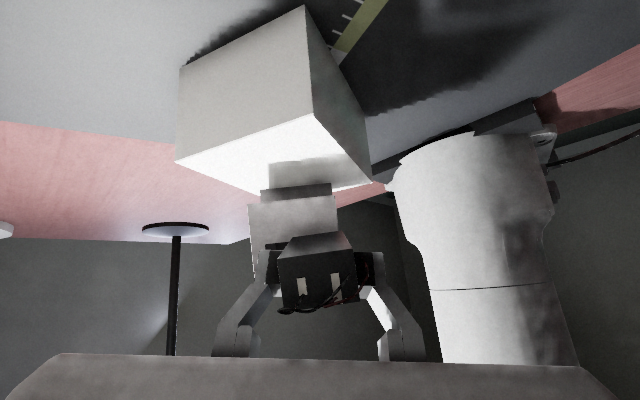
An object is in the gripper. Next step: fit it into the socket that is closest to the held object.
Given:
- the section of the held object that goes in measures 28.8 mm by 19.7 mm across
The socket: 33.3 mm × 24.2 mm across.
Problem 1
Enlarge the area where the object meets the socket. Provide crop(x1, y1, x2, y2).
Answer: crop(220, 150, 420, 350)
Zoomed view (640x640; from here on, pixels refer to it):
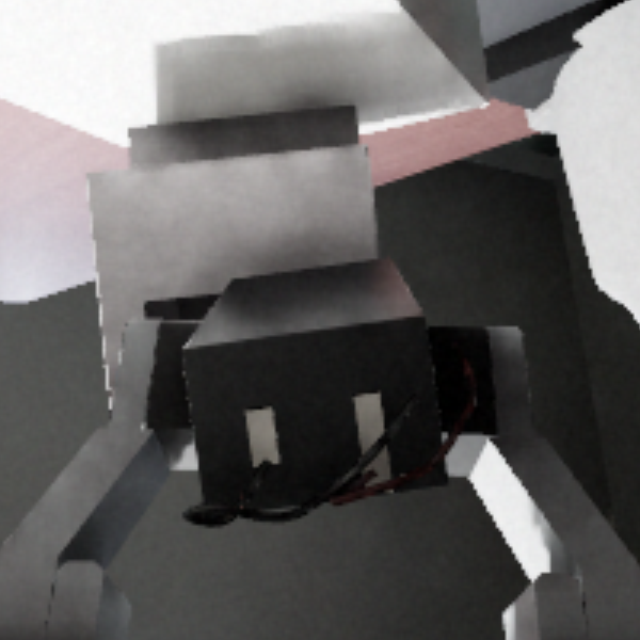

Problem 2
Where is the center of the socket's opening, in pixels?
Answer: (240, 357)

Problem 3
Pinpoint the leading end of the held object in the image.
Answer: (317, 320)

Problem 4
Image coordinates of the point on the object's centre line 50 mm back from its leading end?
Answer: (314, 400)

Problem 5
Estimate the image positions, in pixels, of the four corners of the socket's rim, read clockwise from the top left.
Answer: (143, 301), (324, 282), (337, 414), (156, 432)

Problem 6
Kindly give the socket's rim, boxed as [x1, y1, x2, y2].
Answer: [143, 282, 337, 432]

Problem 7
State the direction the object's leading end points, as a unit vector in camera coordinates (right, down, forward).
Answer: [0.01, -0.02, 1.00]

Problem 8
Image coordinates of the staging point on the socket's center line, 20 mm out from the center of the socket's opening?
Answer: (228, 385)

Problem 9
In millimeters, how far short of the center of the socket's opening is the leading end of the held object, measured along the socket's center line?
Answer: Can't tell exactly when looking along the axis: roughly 0 to 10 mm. A look from the side would settle it.

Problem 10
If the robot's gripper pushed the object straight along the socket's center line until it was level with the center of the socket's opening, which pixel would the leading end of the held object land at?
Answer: (318, 315)

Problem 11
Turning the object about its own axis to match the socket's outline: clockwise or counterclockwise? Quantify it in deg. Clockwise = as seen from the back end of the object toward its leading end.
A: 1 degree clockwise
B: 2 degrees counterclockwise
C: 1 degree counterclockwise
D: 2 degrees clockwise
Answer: D

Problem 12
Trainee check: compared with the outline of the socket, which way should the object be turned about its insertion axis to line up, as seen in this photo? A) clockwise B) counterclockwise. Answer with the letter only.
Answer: A

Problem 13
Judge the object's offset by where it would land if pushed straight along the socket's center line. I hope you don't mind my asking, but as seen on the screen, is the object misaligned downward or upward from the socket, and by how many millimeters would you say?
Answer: Upward, 8 mm

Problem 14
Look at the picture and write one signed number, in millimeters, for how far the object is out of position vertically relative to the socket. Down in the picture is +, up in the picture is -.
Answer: -8 mm

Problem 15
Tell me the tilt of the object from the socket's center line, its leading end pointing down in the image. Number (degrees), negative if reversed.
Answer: -1

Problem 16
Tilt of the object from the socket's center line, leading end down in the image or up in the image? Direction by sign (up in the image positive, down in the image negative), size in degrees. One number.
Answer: 1

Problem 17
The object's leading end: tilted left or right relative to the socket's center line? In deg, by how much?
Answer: 0 degrees

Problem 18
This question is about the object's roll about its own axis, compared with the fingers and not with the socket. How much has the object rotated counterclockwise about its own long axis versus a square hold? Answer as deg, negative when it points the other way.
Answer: 9
